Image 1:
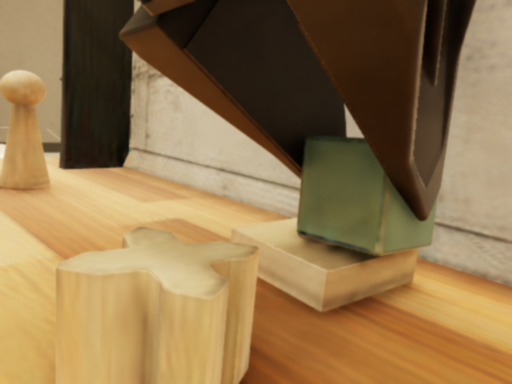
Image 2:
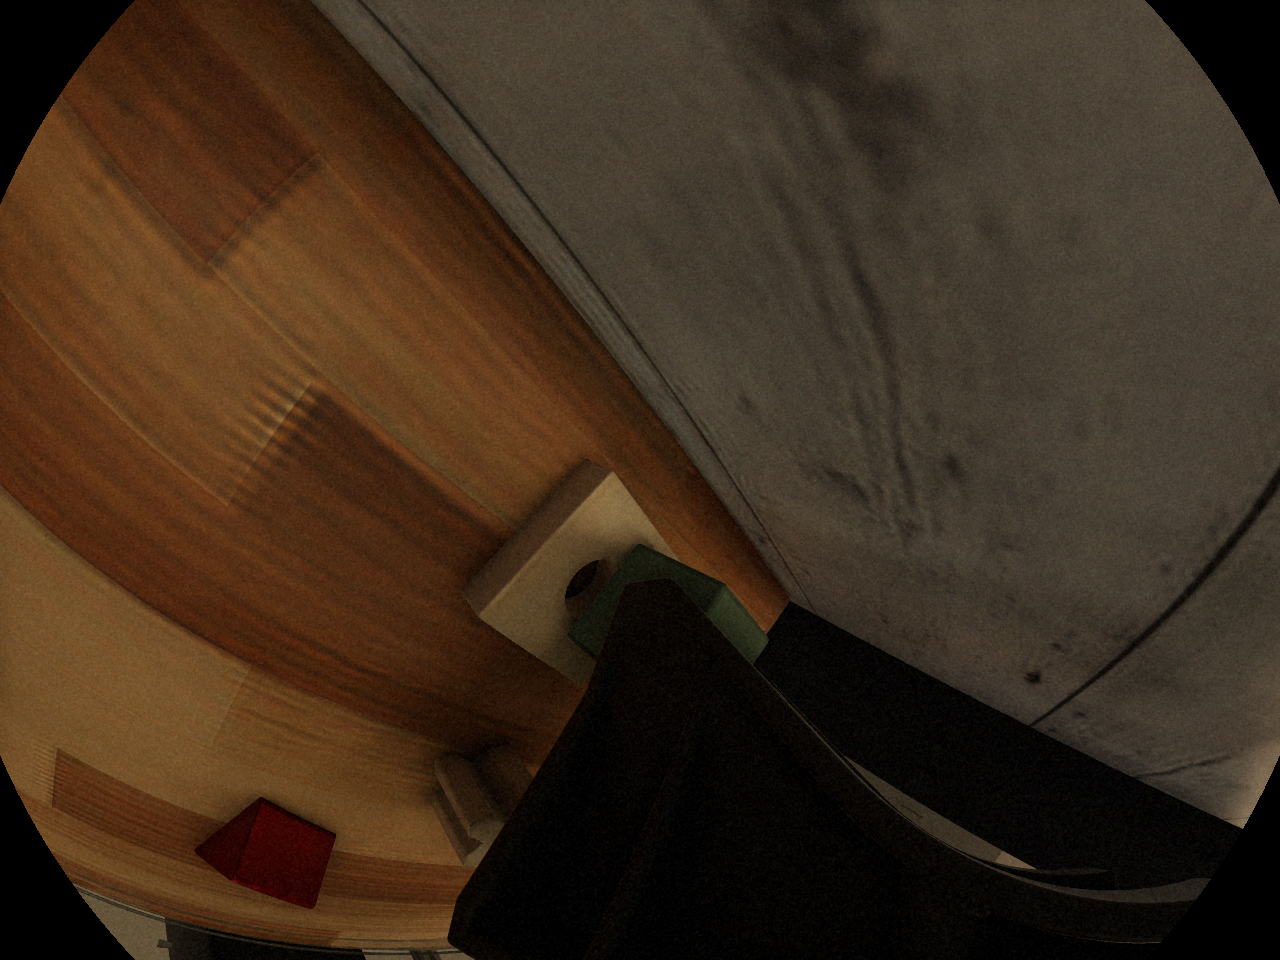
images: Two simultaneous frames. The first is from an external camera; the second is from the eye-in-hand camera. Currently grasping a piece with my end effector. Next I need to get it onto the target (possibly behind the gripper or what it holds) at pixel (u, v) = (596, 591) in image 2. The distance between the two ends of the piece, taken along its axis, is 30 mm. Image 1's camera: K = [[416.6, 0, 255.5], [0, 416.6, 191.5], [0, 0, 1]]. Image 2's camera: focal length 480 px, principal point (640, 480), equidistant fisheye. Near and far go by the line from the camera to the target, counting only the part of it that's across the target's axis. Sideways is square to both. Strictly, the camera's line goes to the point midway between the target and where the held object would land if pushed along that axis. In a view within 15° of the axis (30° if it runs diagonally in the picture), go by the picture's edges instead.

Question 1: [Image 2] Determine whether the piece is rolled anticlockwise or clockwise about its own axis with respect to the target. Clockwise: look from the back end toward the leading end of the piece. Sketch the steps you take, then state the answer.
Across its leading end, its midline runs from (598, 658) to (666, 570)
Matched to the target, that would run from (597, 658) to (666, 571)
So it's rolled about 2° anticlockwise
Answer: anticlockwise

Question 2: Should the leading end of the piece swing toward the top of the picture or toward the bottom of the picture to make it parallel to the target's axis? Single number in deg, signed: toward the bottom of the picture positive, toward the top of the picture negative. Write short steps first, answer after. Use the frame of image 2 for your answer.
Leading end at (632, 614)
10 mm back along its center line: (657, 631)
If it were straight, that would be at (657, 634)
The difference has a component of 2.4 px toward the top of the picture
At about 4.06 px/mm, that's 2.4 / 4.06 = 0.6 mm
Its back end leans asin(0.6 / 10) = 3° that way, so its leading end points toward the bottom of the picture
Answer: -3

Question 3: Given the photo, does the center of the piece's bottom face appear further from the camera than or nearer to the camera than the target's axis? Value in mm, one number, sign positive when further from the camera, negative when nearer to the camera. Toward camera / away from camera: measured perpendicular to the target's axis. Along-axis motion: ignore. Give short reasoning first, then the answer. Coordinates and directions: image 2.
Image 2: leading end at (632, 614), target at (596, 591)
Image 1: leading end at (363, 240), target at (324, 236)
Let g be the gap along the axis, d the offset away from image 2's camera, and s the offset downward in image 2
s ≈ -1.2 mm
In image 2 it looks 11.2 mm out along the axis: 0.71 g + 0.7 d + 0.01 s = 11.2
In image 1 it looks 0.4 mm out along the axis: 0.96 g - 0.17 d - 0.22 s = 0.4
Solving: g = 2.5 mm, d = 13.5 mm
Answer: 13.5

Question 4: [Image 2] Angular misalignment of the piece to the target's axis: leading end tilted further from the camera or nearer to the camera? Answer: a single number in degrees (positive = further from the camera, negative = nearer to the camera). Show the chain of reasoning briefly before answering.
If it were straight, the piece would be seen about 51° from end-on
It's seen about 47° from end-on
Its back end leans 51 - 47 = 4° nearer to the camera, so its leading end points further from the camera
Answer: 4

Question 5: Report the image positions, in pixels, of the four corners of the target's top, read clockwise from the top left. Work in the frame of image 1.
(230, 226), (320, 214), (420, 246), (329, 271)

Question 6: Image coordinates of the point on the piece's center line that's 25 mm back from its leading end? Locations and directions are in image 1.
(372, 157)

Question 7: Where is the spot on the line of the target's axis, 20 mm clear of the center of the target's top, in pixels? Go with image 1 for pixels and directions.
(331, 175)

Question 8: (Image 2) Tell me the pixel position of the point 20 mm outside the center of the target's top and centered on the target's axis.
(647, 633)

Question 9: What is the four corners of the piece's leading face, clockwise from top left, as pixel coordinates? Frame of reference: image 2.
(637, 540), (690, 596), (628, 678), (562, 634)

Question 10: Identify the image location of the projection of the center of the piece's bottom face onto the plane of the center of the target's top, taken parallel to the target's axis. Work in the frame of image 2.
(627, 610)

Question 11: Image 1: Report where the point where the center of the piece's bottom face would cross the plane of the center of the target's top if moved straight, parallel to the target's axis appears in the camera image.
(361, 248)
